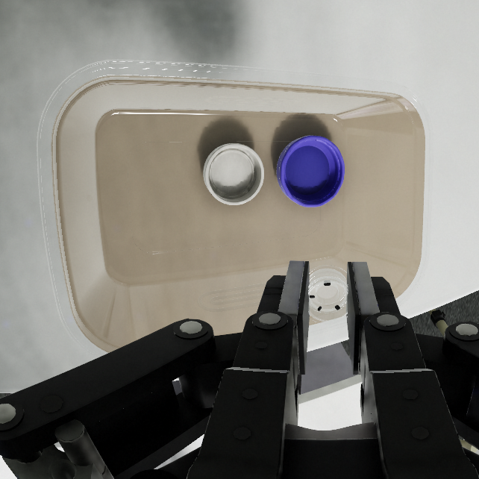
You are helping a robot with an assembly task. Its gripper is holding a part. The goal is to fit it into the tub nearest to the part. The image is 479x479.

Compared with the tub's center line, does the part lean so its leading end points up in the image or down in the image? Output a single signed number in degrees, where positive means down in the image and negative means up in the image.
-2

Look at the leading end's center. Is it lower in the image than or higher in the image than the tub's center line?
Lower

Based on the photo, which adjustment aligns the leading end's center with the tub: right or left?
Left

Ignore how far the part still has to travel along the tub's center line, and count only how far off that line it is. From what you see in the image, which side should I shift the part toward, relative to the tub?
The left
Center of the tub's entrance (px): [272, 217]
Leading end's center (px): [326, 287]
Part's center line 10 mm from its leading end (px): [328, 299]
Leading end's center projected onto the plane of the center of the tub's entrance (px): [299, 268]
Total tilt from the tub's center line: 27 degrees
